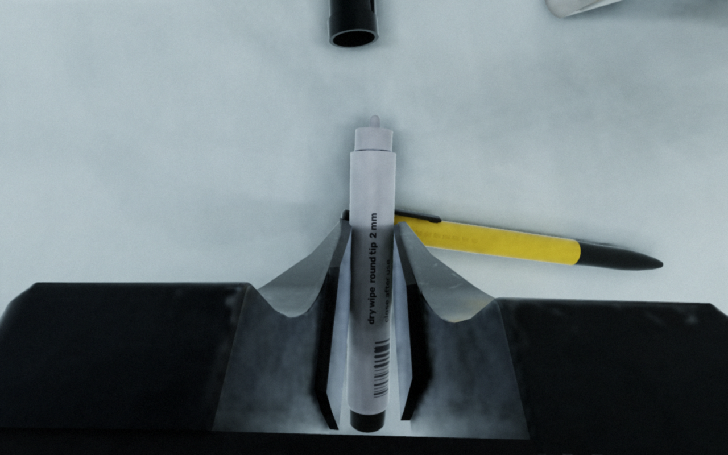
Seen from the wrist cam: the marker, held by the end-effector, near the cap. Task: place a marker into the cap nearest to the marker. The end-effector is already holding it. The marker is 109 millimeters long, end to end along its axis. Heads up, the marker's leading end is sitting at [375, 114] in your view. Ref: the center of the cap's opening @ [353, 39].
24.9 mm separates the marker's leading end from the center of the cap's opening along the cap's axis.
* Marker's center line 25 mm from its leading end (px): [373, 188]
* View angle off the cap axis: 70 deg
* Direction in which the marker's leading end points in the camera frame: [0.02, -1.00, -0.06]
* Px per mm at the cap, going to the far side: 1.1
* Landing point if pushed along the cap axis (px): [368, 39]
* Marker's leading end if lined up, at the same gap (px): [360, 115]
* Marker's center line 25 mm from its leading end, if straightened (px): [381, 188]
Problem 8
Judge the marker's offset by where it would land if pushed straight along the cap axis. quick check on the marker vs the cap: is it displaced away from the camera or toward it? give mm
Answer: away from the camera, 2 mm
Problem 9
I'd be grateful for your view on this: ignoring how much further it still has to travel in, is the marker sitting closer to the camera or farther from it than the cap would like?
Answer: farther
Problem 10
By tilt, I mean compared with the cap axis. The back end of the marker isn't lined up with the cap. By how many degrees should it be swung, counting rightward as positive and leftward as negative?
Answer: +6°
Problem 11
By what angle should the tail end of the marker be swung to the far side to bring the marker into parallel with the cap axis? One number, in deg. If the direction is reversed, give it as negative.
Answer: 2
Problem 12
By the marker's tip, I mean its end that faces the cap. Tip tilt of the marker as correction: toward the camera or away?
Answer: As correction, the tip should be tilted 2° toward the camera.
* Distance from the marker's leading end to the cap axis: 5 mm
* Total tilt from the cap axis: 7 deg
